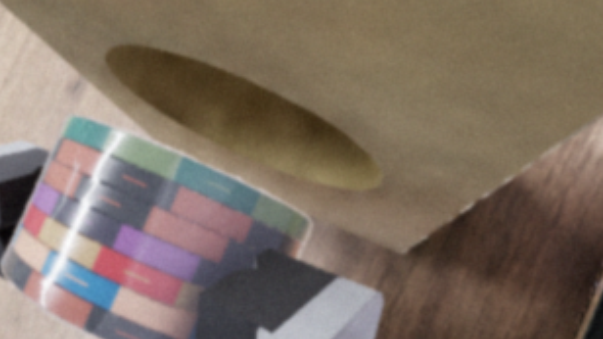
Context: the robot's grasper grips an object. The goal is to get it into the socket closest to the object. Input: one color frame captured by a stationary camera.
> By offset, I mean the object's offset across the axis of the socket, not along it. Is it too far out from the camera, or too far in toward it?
Too far out from the camera, 6.8 mm.
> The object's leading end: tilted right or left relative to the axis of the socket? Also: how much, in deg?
left, 1.5°
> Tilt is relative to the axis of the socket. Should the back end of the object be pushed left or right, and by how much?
Left, 1.5°
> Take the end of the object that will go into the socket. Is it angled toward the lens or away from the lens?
Toward the lens
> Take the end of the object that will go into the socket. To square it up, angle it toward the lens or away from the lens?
Away from the lens
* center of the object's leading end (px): (192, 167)
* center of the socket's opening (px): (239, 126)
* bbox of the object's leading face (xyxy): [69, 108, 315, 220]
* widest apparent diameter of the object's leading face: 268 px
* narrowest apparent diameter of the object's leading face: 23 px
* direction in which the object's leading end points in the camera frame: [0.40, -0.92, 0.01]
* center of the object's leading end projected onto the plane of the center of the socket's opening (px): (212, 124)
